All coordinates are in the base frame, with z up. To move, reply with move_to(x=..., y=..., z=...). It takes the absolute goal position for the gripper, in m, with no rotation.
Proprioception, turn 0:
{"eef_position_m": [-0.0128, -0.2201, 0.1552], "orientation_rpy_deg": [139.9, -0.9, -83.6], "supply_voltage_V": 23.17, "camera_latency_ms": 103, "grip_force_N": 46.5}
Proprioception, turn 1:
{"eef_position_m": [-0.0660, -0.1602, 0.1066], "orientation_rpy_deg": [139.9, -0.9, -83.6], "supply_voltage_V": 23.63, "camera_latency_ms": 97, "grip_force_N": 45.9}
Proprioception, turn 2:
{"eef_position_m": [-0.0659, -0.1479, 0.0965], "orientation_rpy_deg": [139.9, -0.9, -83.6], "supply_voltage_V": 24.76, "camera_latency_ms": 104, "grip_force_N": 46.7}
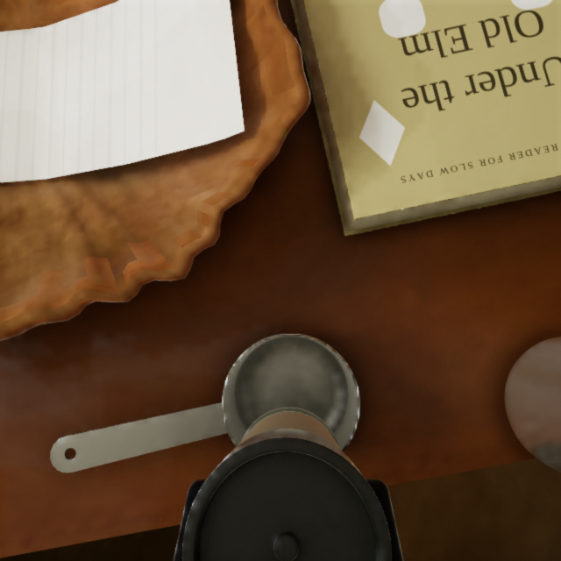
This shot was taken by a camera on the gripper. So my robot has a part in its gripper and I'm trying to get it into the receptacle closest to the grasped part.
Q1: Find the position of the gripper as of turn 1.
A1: [-0.0660, -0.1602, 0.1066]
